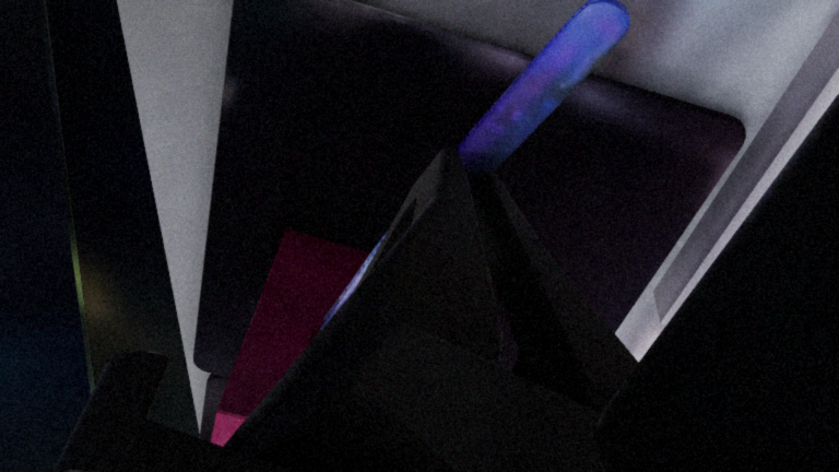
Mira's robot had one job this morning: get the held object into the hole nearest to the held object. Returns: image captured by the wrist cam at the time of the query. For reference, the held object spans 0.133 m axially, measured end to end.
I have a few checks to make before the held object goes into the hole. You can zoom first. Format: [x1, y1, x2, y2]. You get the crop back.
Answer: [250, 240, 390, 380]
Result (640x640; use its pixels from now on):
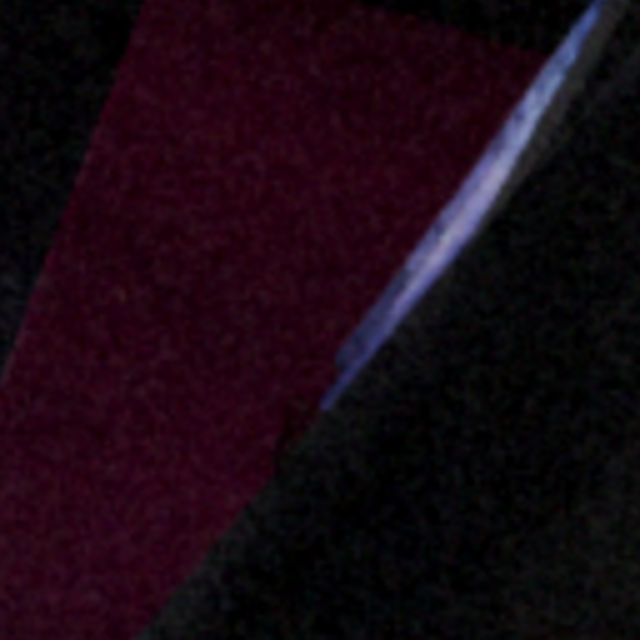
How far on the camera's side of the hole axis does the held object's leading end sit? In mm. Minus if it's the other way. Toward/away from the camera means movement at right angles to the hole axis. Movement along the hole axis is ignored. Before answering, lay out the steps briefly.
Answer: Leading end at (332, 382), hole at (322, 443)
Gap along the axis ≈ 2.4 mm
Pushed straight in, it lands at (325, 405)
Its miss has a component of 38.0 px away from the camera
Scale that way ≈ 11.46 px/mm
Offset = 38.0 / 11.46 = 3.3 mm
Answer: -3.3
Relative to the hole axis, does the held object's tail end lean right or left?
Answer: Right
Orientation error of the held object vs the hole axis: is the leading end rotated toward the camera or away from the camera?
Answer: Away
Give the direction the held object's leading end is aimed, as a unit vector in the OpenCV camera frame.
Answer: [-0.49, 0.51, 0.71]
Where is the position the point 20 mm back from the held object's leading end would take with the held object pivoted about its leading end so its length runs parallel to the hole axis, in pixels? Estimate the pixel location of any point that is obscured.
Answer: (396, 178)
